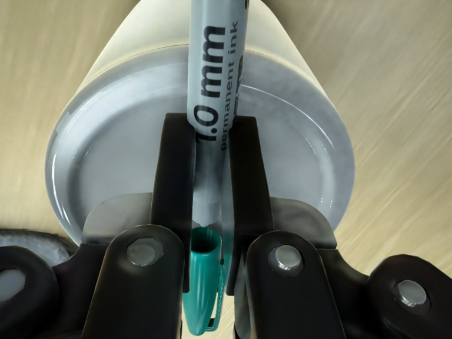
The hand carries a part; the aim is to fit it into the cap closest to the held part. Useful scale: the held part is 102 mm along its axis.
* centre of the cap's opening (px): (202, 240)
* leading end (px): (204, 225)
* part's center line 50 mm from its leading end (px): (213, 89)
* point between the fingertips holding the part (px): (209, 145)
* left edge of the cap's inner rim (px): (185, 239)
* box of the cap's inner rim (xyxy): [185, 227, 219, 252]
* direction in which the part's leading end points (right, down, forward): [-0.08, 0.69, 0.72]
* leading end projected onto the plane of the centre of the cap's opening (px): (203, 240)
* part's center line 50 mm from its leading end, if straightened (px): (212, 71)

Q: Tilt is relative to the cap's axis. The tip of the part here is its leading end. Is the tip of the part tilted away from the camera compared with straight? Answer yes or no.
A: yes

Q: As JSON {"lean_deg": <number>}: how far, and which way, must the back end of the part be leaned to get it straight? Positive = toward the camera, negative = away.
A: {"lean_deg": -9}
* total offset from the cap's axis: 0.4 mm
